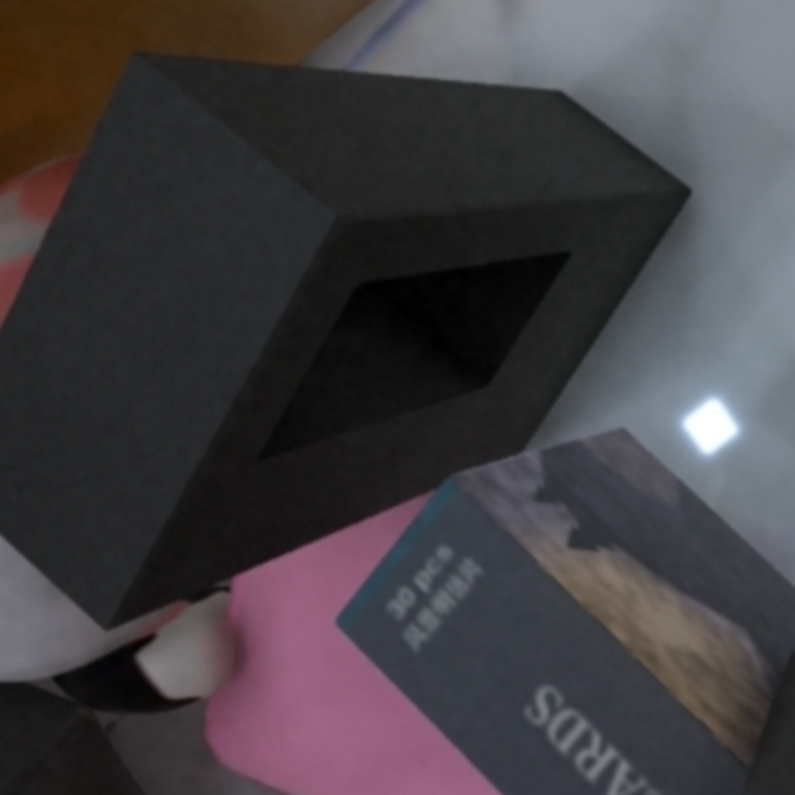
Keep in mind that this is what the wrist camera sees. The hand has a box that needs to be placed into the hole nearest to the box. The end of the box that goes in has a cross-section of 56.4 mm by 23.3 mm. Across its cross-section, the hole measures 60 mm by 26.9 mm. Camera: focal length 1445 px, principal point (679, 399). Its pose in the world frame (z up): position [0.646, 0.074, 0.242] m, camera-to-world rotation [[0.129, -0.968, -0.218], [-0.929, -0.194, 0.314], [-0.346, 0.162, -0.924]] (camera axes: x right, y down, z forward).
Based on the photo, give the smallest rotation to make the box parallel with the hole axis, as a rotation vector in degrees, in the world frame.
[1, 0, 4]
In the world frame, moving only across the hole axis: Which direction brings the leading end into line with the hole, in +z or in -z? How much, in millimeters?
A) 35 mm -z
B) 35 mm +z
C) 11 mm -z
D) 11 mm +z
C
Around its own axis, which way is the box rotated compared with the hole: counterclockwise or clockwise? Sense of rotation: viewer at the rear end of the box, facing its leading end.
Clockwise
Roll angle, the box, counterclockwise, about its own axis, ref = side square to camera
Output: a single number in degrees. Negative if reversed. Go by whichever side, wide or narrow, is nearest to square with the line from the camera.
23.4
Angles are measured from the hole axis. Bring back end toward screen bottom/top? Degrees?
Toward screen top, 4.0°
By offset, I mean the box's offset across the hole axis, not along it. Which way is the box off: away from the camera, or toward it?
toward
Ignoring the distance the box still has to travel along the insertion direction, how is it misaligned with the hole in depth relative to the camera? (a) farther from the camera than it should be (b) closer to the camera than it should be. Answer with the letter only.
b
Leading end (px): (494, 509)
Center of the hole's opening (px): (433, 343)
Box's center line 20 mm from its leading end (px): (605, 617)
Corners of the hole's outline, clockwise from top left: (357, 283), (573, 249), (487, 386), (254, 462)
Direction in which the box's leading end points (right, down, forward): [-0.73, -0.66, 0.18]
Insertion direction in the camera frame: [-0.77, -0.61, 0.18]
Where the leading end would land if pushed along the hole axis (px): (364, 401)
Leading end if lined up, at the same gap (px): (560, 446)
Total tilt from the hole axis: 4.1°
